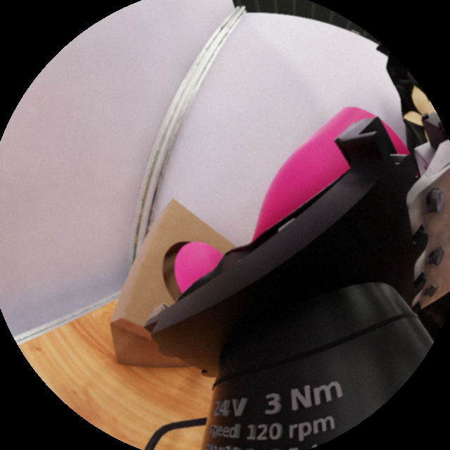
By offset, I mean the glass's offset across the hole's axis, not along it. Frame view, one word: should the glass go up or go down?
up
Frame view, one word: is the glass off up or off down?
down
